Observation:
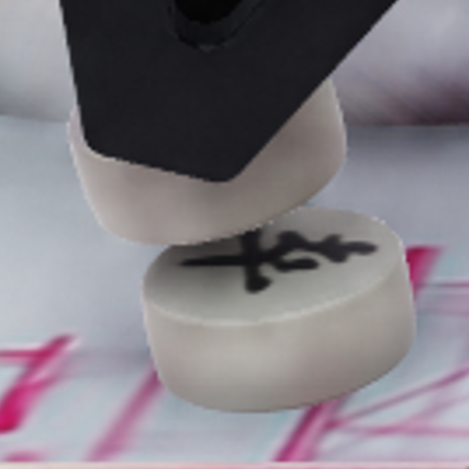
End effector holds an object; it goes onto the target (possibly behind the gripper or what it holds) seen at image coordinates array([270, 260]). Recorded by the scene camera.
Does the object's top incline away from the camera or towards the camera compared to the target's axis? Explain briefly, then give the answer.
If it were straight, the object would be seen about 67° from end-on
It's seen about 65° from end-on
Its top leans 67 - 65 = 2° towards the camera, so its lower end points away from the camera
Answer: towards

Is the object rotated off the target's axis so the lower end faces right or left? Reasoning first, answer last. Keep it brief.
Lower end at [222, 181]
10 mm back along its center line: [195, 94]
If it were straight, that would be at [205, 89]
The difference has a component of 11.1 px left
At about 10.17 px/mm, that's 11.1 / 10.17 = 1.1 mm
Its top leans asin(1.1 / 10) = 6° that way, so its lower end points right
Answer: right

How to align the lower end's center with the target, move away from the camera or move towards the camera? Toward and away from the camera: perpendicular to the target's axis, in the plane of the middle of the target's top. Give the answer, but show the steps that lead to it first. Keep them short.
Lower end at [222, 181], target at [270, 260]
Gap along the axis ≈ 5.9 mm
Pushed straight on, it lands at [232, 234]
Its miss has a component of 31.6 px away from the camera
Scale that way ≈ 4.04 px/mm
Offset = 31.6 / 4.04 = 7.8 mm
Answer: towards

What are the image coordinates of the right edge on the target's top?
[402, 236]

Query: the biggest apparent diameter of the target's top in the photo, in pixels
266

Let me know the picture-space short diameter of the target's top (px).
109

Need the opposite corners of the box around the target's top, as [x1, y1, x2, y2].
[138, 204, 401, 320]

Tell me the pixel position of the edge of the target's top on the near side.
[281, 316]

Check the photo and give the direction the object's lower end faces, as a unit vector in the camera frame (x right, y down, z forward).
[0.21, 0.85, 0.49]

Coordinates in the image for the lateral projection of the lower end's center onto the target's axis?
[261, 206]

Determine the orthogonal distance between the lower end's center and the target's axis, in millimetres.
8.5
